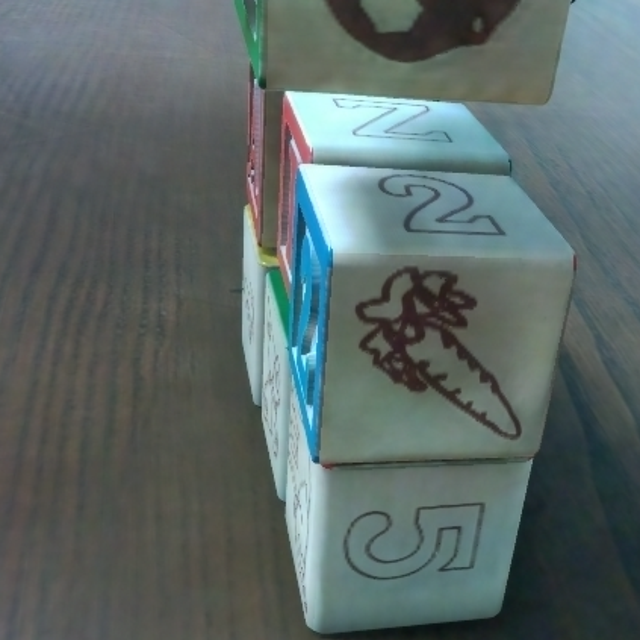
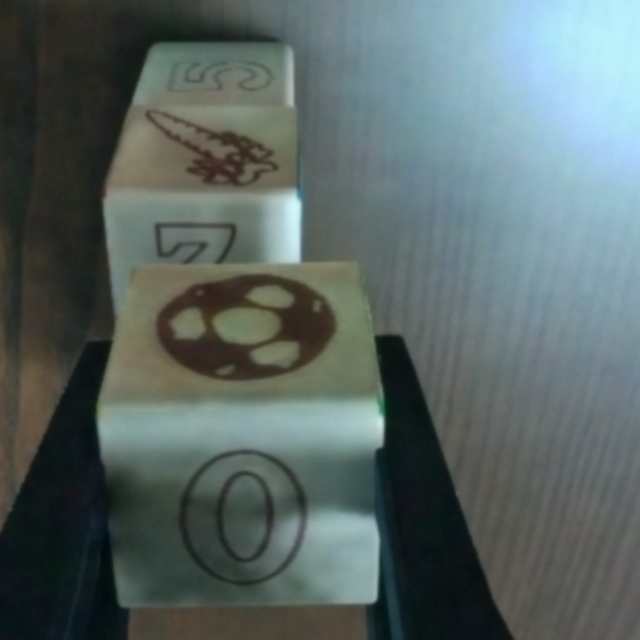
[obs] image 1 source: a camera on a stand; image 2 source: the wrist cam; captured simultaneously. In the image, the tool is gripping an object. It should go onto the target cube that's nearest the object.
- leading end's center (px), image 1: (382, 55)
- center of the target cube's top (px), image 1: (430, 204)
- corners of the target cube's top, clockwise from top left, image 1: (295, 158), (511, 171), (582, 255), (326, 246)
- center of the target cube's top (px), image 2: (204, 273)
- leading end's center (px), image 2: (250, 349)
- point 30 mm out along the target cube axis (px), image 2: (185, 418)
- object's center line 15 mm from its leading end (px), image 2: (247, 424)
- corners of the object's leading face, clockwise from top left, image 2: (133, 259), (360, 255), (356, 431), (149, 435)
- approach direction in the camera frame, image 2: [0.01, -0.48, 0.88]
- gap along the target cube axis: 17.1 mm
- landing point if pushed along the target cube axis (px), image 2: (254, 273)
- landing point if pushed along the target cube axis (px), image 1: (369, 201)
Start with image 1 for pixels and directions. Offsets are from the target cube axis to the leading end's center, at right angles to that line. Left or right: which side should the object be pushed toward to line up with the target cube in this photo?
right
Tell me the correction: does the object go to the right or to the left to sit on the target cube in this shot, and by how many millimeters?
To the right, 7.6 millimeters
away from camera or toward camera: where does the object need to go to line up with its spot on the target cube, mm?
away from camera, 1.8 mm
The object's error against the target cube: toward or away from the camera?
Toward
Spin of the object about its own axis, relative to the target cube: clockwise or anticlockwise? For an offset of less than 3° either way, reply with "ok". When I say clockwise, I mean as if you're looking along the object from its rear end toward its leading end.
ok
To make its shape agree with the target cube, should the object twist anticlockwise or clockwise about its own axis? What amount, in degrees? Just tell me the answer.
clockwise, 1.2°
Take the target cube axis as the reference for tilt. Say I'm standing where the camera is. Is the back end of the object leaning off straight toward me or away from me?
Toward
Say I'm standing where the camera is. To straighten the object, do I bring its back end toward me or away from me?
Away
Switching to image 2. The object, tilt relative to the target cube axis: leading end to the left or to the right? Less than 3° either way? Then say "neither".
neither
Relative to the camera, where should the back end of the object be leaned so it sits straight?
Away from the camera
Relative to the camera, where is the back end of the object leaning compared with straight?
Toward the camera
